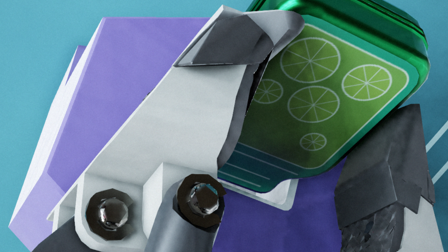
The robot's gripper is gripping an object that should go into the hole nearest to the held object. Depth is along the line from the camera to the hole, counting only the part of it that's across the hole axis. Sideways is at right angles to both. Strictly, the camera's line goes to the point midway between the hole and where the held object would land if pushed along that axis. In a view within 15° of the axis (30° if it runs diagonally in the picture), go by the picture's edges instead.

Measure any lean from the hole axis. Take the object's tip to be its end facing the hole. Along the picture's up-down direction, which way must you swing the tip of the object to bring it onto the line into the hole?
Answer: Upward

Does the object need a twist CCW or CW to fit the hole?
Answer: It needs a 2° twist CW.

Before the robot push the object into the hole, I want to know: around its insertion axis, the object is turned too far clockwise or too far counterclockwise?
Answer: Too far counterclockwise

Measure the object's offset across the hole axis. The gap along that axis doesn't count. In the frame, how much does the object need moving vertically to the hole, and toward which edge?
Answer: 4 mm, toward the top edge

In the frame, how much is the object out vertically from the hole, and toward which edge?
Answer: 4 mm, toward the bottom edge

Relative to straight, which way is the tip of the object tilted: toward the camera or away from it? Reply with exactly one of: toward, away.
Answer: toward
